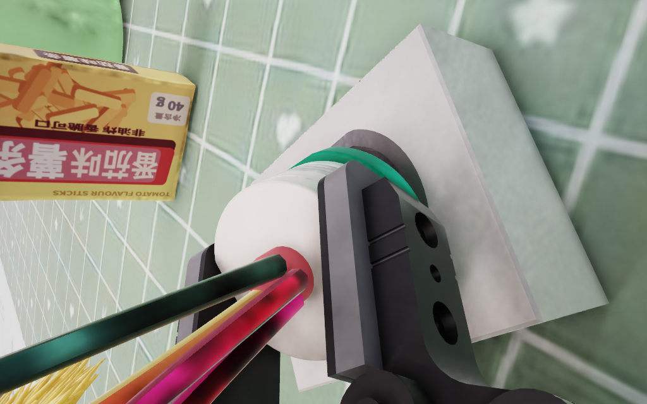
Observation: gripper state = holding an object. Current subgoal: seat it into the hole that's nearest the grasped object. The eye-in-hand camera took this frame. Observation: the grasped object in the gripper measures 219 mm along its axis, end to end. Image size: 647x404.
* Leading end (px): (346, 233)
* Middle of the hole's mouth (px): (351, 228)
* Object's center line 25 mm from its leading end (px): (288, 274)
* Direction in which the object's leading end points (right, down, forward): [0.49, -0.27, 0.83]
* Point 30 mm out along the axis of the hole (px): (252, 230)
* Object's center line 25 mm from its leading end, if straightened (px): (255, 236)
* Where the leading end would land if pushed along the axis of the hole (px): (372, 232)

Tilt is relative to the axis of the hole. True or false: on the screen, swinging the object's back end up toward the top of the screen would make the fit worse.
False

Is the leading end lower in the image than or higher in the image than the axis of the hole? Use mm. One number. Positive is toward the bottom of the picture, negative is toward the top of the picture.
1.3

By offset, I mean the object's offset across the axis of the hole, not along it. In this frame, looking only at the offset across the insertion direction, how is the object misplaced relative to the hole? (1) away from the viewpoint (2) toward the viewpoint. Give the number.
2

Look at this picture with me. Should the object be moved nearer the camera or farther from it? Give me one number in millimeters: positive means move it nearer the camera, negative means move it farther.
-7.4 mm

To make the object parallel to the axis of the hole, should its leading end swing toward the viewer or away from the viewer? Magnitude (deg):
19.2 degrees toward

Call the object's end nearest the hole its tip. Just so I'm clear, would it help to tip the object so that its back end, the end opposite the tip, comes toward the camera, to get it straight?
No
